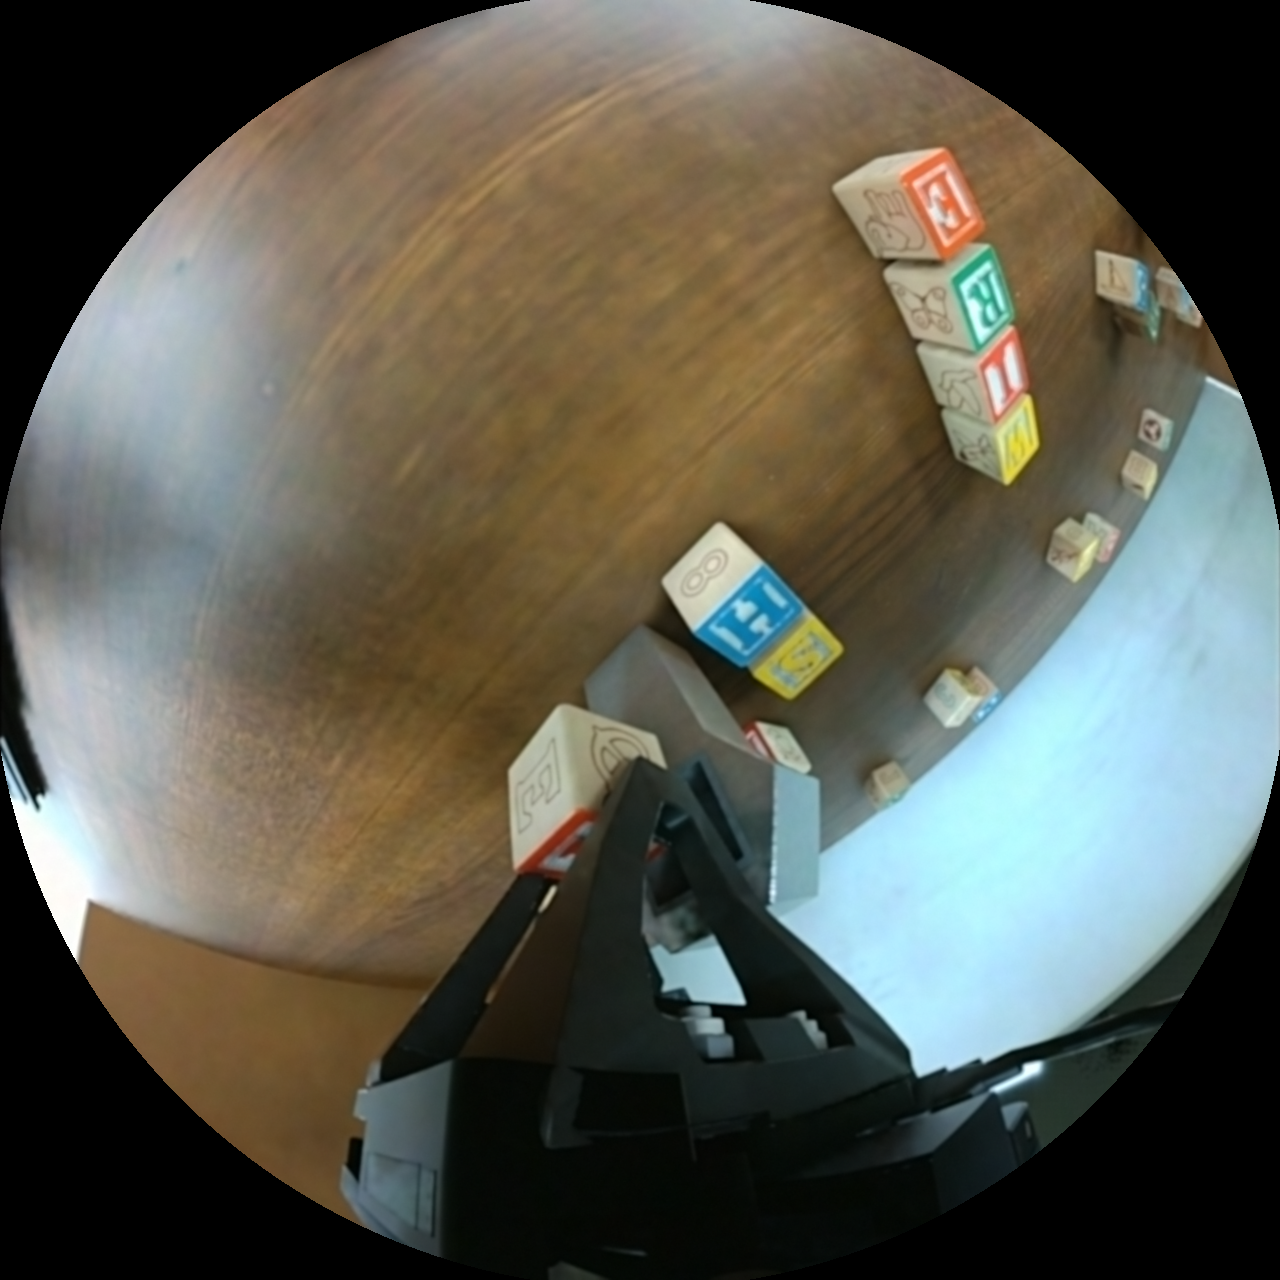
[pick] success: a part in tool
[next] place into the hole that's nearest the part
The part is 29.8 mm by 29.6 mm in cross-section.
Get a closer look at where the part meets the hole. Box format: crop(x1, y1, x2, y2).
crop(460, 740, 780, 1060)
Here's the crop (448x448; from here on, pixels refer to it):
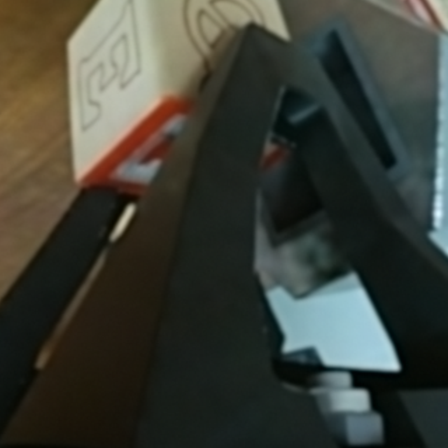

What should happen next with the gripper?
Swing the part's back end 7.7 degrees nearer to the camera, pivoting on its leading end. Move the part 4 mm toward the bottom of the picture and 5 mm nearer to the camera. Then guide it straight in.

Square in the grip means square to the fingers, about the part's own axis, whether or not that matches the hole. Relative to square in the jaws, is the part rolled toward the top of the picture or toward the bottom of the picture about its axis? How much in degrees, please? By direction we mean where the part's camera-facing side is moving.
1.0 degrees up
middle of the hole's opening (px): (306, 133)
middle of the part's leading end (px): (249, 100)
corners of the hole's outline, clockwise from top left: (234, 106), (335, 27), (398, 163), (276, 234)
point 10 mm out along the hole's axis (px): (272, 128)
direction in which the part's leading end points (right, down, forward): [0.78, 0.38, 0.50]
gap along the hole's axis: 12 mm
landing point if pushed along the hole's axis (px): (292, 108)
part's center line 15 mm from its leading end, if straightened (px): (187, 87)
